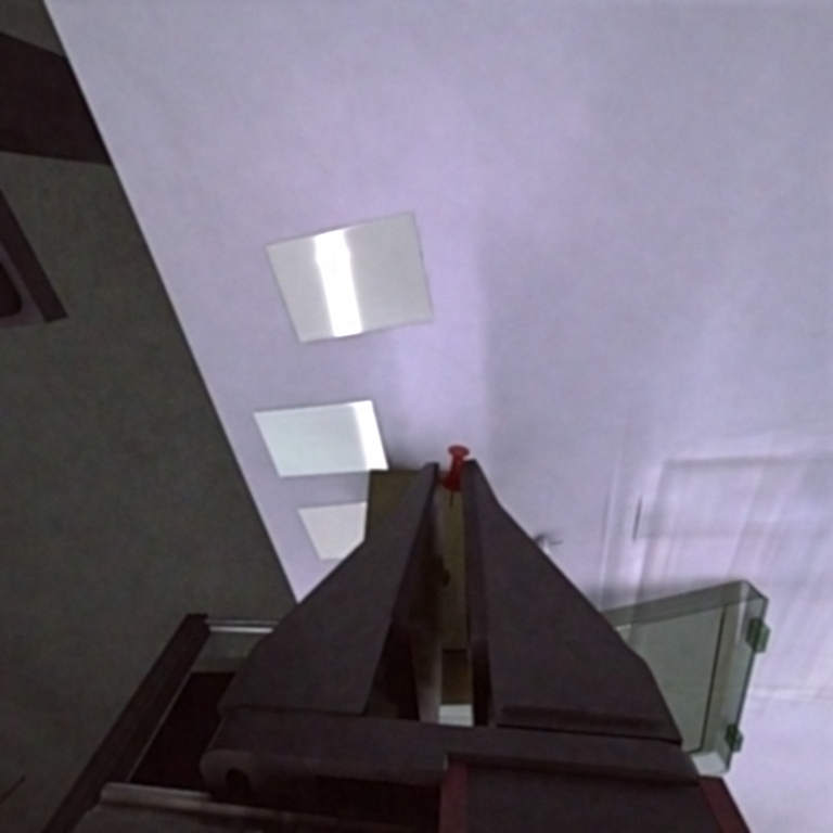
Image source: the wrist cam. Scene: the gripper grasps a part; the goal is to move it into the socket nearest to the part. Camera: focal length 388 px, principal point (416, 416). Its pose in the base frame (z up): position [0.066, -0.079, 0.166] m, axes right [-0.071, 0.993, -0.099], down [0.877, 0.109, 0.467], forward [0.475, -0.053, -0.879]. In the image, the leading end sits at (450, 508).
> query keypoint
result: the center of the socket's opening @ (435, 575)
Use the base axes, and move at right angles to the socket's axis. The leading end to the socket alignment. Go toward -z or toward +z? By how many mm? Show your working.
Move to the right ≈ -2.0 mm, along [0.00, 1.00, 0.07]
Move further from the camera ≈ -1.6 mm, along [0.00, 0.07, -1.00]
z: -2.0 × 0.07 + -1.6 × -1.0 = 1.5 mm
Answer: +z, 1.5 mm
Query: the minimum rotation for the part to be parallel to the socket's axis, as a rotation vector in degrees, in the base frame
[0, 5, 0]
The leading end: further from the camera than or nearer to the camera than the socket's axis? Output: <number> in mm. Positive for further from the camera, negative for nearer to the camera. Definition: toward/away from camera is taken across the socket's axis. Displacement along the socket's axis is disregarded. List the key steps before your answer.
Leading end at (450, 508), socket at (435, 575)
Gap along the axis ≈ 31.0 mm
Pushed straight in, it lands at (441, 573)
Its miss has a component of 3.5 px further from the camera
Scale that way ≈ 2.25 px/mm
Offset = 3.5 / 2.25 = 1.6 mm
Answer: 1.6
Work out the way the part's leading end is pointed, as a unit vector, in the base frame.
[1.00, 0.00, 0.08]
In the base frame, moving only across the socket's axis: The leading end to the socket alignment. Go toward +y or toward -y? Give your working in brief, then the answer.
Move to the right ≈ -2.0 mm, along [0.00, 1.00, 0.07]
Move further from the camera ≈ -1.6 mm, along [0.00, 0.07, -1.00]
y: -2.0 × 1.0 + -1.6 × 0.07 = -2.1 mm
Answer: -y
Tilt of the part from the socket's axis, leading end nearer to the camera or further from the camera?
nearer
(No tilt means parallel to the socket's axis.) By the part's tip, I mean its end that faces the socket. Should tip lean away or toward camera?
away
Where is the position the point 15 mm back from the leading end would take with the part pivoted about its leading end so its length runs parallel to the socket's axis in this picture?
(456, 471)
